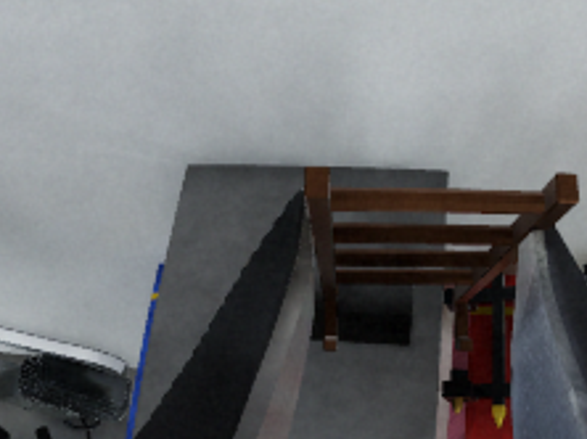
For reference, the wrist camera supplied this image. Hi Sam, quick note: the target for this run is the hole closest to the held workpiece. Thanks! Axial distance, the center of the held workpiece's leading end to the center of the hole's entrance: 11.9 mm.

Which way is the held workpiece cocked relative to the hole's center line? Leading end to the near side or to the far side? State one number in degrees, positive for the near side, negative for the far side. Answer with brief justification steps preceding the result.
Leading end at (395,319)
50 mm back along its center line: (418,278)
If it were straight, that would be at (384,222)
The difference has a component of 59.6 px to the near side
At about 5.44 px/mm, that's 59.6 / 5.44 = 11.0 mm
Its tail end leans asin(11.0 / 50) = 13° that way, so its leading end points to the far side
Final answer: -13

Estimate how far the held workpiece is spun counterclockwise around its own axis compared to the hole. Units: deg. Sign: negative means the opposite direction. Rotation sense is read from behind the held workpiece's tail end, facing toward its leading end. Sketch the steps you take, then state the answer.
Across its leading end, its midline runs from (324,318) to (465,319)
Matched to the hole, that would run from (325,313) to (465,324)
So it's rolled about 5° counterclockwise
Final answer: 5

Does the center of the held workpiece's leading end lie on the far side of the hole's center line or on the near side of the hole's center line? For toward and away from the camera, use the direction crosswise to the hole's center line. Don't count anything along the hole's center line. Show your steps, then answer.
Leading end at (395,319), hole at (342,308)
Gap along the axis ≈ 11.9 mm
Pushed straight in, it lands at (397,334)
Its miss has a component of 37.3 px to the near side
Scale that way ≈ 3.64 px/mm
Offset = 37.3 / 3.64 = 10.2 mm
Final answer: near side

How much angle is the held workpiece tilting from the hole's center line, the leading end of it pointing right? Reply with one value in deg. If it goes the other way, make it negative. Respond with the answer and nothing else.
-4

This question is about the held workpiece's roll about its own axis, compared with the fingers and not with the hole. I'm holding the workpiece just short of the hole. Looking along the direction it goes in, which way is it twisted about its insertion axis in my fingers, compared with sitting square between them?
Counterclockwise

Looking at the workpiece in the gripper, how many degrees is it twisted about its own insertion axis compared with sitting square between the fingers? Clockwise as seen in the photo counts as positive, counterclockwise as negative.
-5°

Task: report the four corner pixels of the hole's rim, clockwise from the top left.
(280,273), (414,279), (409,346), (271,337)

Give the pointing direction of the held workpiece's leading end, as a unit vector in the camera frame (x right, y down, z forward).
[-0.05, 0.17, 0.98]
